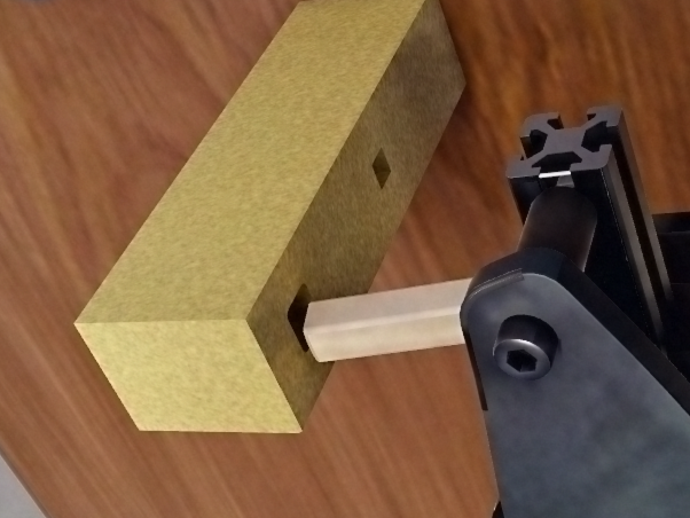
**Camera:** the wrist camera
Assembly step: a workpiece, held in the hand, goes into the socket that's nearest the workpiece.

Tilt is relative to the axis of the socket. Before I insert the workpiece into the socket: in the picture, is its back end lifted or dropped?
Lifted
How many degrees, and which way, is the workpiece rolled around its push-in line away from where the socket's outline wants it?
5° counterclockwise.
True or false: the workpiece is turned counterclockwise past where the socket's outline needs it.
True
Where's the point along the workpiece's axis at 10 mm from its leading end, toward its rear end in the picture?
(372,324)
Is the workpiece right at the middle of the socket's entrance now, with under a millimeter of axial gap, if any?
yes
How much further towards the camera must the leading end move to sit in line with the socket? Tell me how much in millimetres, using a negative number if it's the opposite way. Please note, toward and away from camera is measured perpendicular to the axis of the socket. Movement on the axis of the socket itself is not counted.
0.4
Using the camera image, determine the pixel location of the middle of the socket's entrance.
(304,317)
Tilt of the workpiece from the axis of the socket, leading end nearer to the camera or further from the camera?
nearer
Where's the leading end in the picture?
(310,332)
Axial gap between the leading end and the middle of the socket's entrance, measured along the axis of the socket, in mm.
0.8 mm
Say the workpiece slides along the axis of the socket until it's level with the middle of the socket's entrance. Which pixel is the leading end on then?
(306,332)
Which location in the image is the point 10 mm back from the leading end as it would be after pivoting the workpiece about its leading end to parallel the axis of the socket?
(369,331)
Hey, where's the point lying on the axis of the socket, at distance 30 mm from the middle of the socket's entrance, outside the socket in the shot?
(490,313)
